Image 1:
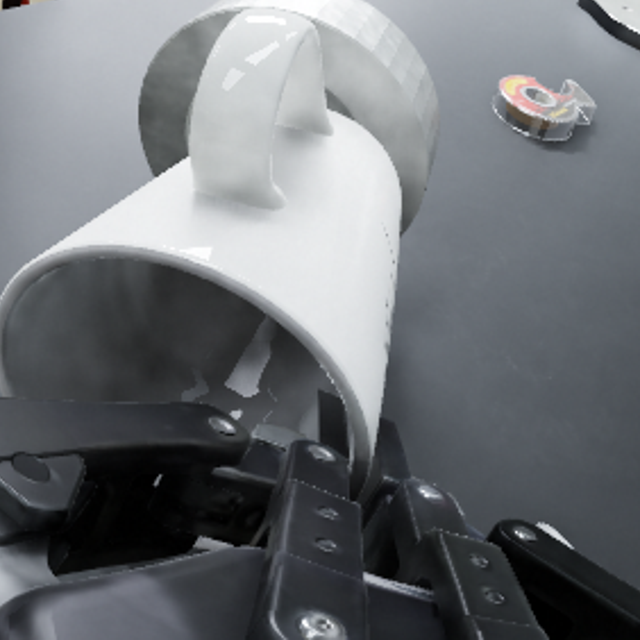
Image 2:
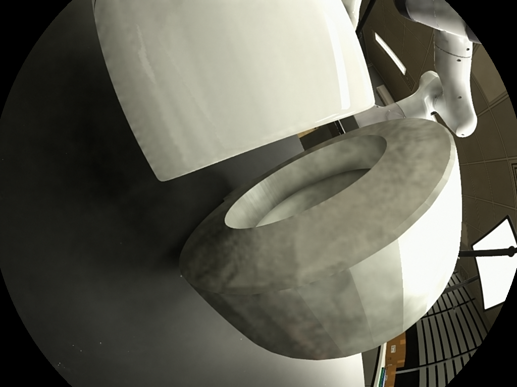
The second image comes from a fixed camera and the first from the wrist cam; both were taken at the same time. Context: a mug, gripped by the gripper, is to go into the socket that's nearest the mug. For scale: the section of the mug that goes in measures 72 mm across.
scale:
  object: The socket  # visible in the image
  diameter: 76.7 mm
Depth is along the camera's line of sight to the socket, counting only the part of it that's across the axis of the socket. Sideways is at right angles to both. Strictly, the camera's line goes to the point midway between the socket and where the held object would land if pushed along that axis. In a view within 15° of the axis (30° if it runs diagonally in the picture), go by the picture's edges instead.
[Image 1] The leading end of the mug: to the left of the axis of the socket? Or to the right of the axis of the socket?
right
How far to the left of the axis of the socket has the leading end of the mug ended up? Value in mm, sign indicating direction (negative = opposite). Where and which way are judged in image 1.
-19
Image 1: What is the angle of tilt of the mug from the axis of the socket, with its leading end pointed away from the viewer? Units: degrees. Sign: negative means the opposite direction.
+11
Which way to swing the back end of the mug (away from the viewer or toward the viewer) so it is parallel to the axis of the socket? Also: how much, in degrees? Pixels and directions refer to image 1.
11° away
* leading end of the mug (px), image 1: (306, 195)
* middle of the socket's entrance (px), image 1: (273, 153)
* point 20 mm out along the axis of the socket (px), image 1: (254, 179)
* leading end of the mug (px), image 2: (263, 134)
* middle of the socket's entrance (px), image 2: (300, 172)
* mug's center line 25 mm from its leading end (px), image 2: (236, 64)
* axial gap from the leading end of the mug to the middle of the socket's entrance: 21 mm
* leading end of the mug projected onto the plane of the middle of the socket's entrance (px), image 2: (295, 190)
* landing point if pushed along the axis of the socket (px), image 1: (322, 166)
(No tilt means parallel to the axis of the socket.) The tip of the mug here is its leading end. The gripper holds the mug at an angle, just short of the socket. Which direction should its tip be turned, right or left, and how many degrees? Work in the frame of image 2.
Right, 10 degrees
